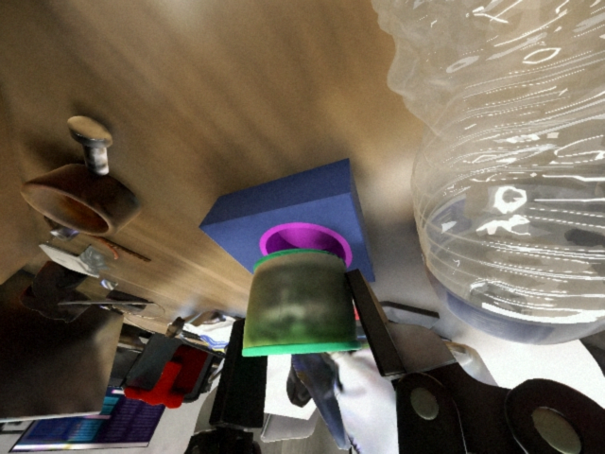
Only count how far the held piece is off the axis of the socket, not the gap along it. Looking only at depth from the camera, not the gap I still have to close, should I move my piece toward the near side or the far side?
Toward the far side.
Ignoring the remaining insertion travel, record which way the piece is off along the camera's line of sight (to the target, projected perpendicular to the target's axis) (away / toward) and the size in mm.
Toward, 9.1 mm
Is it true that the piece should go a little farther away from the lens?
Yes
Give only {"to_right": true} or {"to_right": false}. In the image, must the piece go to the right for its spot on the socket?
{"to_right": true}
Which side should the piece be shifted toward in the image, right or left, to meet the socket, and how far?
Right, 1.4 mm
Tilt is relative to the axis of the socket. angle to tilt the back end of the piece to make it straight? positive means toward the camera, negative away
+5°
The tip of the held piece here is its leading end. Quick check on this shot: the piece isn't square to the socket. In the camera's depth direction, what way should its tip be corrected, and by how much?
Away from the camera, 5°
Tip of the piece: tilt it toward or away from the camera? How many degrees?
Away, 5°
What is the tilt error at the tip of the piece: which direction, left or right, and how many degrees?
Left, 10°
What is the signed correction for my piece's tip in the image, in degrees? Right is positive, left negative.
10°
